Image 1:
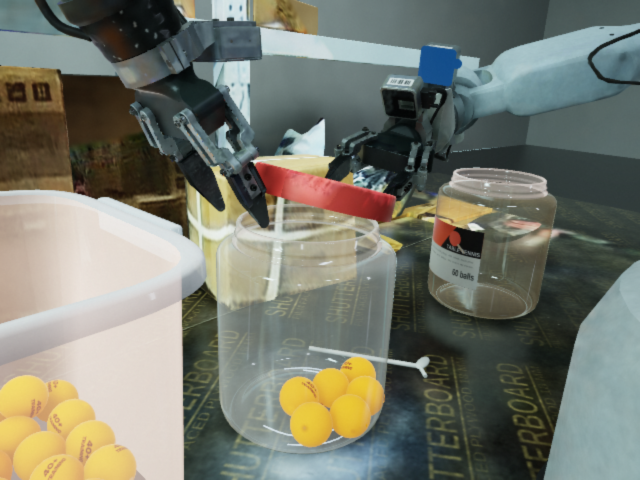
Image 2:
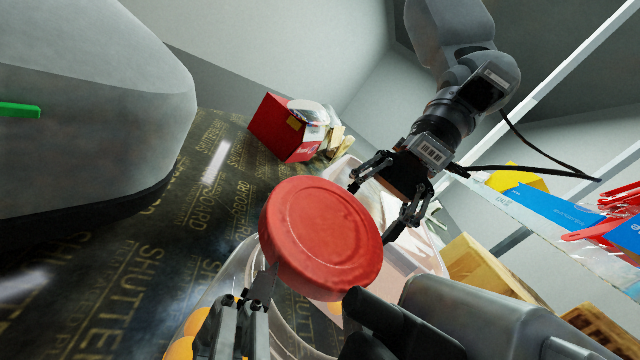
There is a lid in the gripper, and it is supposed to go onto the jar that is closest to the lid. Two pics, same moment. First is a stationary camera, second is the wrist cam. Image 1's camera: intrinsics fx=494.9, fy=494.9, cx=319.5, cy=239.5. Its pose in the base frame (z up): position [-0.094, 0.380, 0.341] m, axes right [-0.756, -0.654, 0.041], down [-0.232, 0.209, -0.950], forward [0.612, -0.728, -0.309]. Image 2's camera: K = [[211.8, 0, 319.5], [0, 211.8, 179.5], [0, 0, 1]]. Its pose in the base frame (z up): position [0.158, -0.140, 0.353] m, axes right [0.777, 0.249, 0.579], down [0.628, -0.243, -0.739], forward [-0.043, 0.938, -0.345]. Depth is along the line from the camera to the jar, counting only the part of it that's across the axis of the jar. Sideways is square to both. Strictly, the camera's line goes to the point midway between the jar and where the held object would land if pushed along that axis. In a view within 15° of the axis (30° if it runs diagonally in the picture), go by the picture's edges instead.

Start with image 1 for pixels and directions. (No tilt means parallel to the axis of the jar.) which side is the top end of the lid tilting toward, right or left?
right
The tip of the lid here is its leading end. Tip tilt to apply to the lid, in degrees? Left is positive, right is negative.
-12°
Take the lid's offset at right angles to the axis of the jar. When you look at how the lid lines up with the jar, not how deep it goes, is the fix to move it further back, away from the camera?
Yes
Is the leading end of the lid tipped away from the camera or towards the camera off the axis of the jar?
Towards
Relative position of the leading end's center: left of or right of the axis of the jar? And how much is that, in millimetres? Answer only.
Right, 10.9 mm
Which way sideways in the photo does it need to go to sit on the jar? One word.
left
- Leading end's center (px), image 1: (320, 203)
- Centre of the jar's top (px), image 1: (308, 220)
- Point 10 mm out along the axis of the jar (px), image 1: (308, 210)
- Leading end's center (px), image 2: (319, 233)
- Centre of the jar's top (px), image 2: (323, 278)
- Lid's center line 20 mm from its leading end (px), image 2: (329, 223)
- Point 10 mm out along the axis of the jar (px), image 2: (329, 272)
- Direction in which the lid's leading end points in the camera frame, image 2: [-0.46, 0.67, 0.58]
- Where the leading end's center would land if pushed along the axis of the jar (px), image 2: (306, 249)
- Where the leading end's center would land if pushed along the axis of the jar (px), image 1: (319, 231)
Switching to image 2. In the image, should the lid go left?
No
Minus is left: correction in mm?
33.1 mm
